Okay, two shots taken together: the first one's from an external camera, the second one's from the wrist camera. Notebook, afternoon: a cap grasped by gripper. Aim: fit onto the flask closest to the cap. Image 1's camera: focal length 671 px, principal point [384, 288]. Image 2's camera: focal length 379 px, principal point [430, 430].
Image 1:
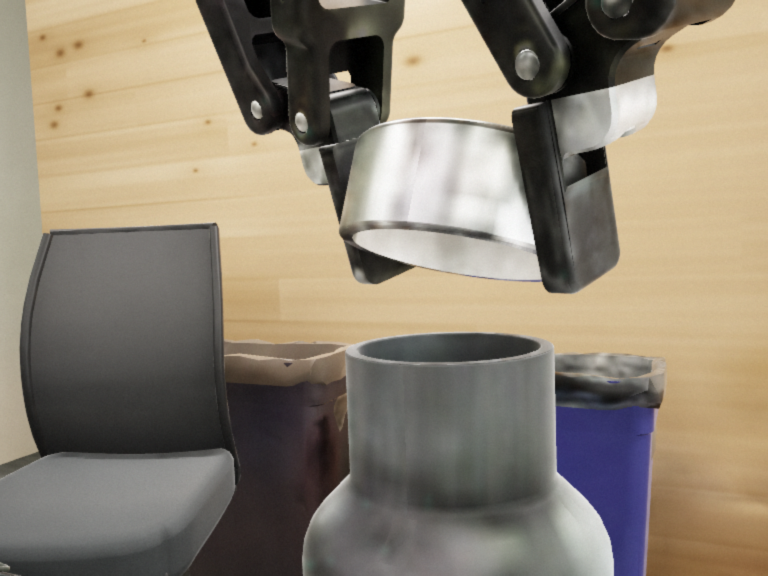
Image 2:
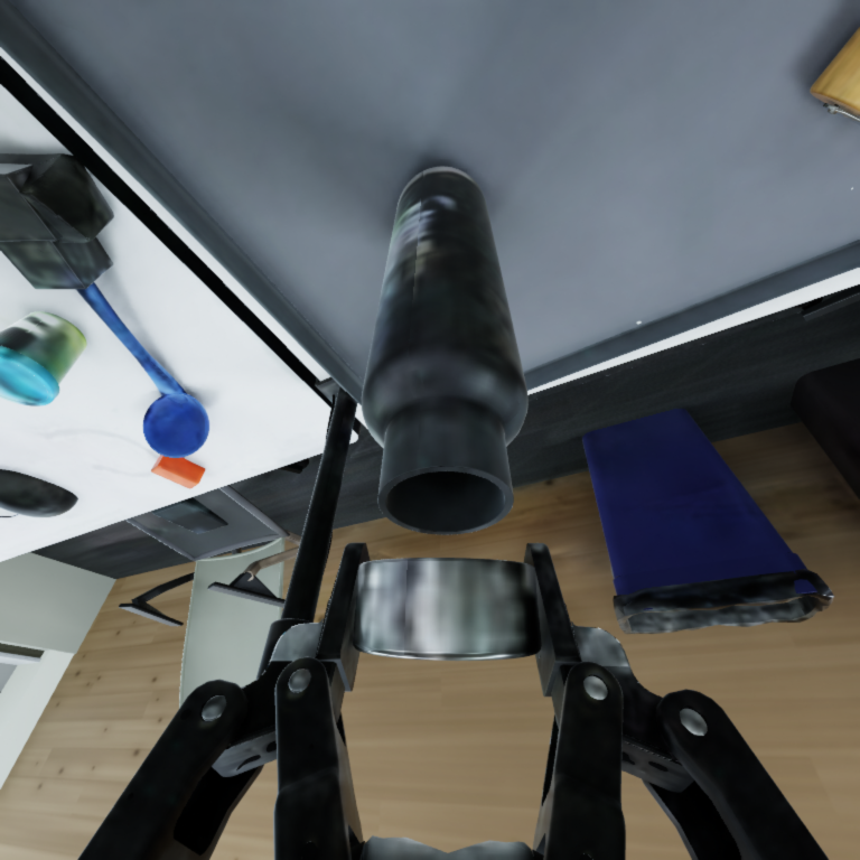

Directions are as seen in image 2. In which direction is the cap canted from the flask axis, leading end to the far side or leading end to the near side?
Near side
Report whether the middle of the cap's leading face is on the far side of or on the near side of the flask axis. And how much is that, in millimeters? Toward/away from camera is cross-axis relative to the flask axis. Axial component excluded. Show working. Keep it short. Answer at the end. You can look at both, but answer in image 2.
Image 2: leading end at [446, 566], flask at [445, 505]
Image 1: leading end at [455, 257], flask at [448, 345]
Let g be the gap along the axis, d the offset away from image 2's camera, and s the offset to the right in image 2
s ≈ -0.1 mm
In image 2 it looks 19.6 mm out along the axis: 0.87 g + 0.49 d = 19.6
In image 1 it looks 2.5 mm across the axis (right is positive): 0.69 d - 0.73 s = 2.5
Solving: g = 20.5 mm, d = 3.5 mm
=> 3.5 mm to the far side
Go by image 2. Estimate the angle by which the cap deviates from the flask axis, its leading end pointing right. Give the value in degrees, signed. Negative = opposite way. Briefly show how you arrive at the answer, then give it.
Leading end at [446, 566]
20 mm back along its center line: [446, 635]
If it were straight, that would be at [447, 634]
The difference has a component of 0.9 px left
At about 3.34 px/mm, that's 0.9 / 3.34 = 0.3 mm
Its rear end leans asin(0.3 / 20) = 1° that way, so its leading end points right
=> 1
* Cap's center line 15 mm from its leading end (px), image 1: [466, 195]
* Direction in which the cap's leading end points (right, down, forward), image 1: [-0.18, 0.98, -0.11]
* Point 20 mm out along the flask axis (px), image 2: [446, 560]
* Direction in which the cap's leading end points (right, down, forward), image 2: [0.01, -0.91, 0.41]
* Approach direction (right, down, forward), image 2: [0.01, -0.76, 0.65]
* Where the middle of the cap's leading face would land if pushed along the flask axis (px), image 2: [445, 510]
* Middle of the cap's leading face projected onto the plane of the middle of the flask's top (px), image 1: [458, 343]
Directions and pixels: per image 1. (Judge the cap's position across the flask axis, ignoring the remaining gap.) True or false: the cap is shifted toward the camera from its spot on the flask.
False
